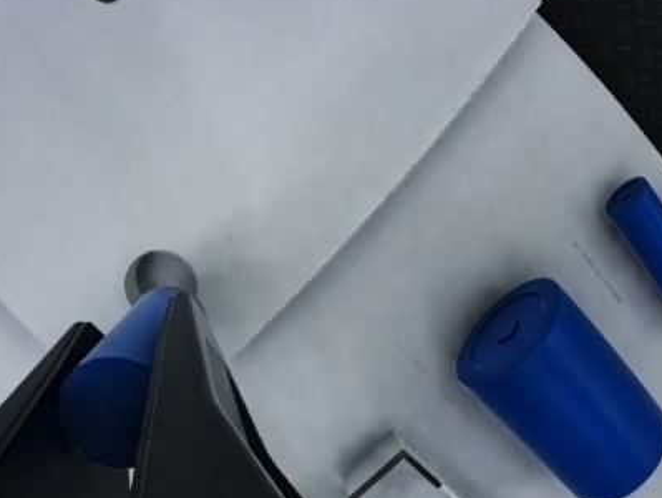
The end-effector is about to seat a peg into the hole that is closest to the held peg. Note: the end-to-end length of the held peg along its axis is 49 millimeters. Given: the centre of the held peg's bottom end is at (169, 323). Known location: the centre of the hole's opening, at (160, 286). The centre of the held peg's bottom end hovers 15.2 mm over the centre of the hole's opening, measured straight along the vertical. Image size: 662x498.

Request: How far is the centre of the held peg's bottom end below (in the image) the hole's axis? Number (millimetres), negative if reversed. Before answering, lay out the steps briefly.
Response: Leading end at (169, 323), hole at (160, 286)
Gap along the axis ≈ 15.2 mm
Pushed straight in, it lands at (178, 308)
Its miss has a component of 22.0 px down in the image
Scale that way ≈ 4.2 px/mm
Offset = 22.0 / 4.2 = 5.2 mm
Final answer: 5.2

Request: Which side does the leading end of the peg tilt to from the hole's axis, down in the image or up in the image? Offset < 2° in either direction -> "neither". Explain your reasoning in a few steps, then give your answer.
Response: Leading end at (169, 323)
30 mm back along its center line: (142, 369)
If it were straight, that would be at (143, 366)
The difference has a component of 3.2 px down in the image
At about 5.91 px/mm, that's 3.2 / 5.91 = 0.5 mm
Its tail end leans asin(0.5 / 30) = 1° that way, so its leading end points up in the image
Final answer: neither

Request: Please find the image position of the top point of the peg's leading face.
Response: (169, 285)

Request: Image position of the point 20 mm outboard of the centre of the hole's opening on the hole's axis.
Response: (144, 302)
